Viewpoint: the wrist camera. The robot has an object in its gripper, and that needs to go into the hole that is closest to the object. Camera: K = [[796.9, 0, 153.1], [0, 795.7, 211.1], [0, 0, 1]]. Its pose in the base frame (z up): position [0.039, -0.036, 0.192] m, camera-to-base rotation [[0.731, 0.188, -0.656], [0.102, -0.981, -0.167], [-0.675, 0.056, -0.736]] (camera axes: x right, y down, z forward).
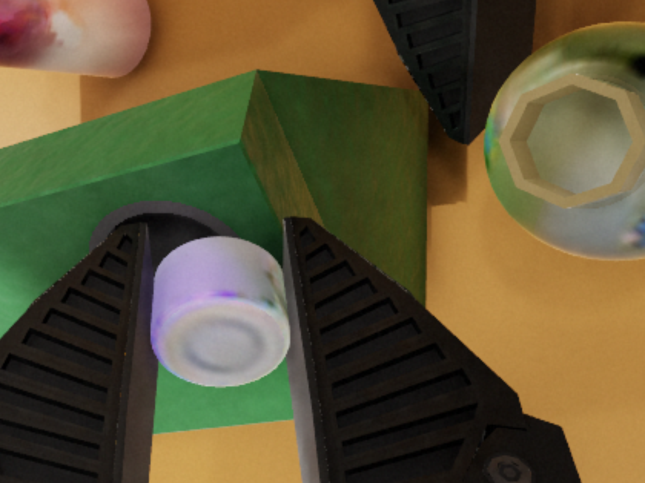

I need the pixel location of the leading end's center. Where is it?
(218, 281)

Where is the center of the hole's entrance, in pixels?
(169, 266)

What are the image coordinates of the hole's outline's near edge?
(181, 215)

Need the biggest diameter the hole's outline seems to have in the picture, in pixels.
140 px

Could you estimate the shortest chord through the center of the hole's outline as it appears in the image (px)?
98 px

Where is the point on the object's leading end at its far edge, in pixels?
(206, 325)

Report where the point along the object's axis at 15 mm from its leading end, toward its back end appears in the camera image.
(220, 344)

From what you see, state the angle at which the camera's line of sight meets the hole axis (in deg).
45 degrees

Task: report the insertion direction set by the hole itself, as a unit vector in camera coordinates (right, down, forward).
[0.21, -0.63, 0.75]

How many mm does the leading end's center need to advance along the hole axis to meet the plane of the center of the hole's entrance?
3 mm

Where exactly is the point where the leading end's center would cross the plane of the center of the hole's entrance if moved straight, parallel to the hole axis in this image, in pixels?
(220, 271)

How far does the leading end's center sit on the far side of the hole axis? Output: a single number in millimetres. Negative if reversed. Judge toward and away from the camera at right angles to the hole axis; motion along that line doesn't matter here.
-2

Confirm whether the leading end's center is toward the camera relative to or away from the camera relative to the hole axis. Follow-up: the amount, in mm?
toward, 2 mm

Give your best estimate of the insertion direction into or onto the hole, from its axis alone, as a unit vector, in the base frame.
[-0.45, 0.51, -0.73]

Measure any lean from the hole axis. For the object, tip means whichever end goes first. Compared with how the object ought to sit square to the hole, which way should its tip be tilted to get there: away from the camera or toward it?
Toward it

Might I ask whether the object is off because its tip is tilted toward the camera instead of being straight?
No

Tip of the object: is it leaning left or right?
Left.

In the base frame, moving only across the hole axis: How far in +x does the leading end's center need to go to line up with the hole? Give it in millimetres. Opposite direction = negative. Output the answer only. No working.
-8

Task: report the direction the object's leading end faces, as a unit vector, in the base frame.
[-0.60, 0.49, -0.64]
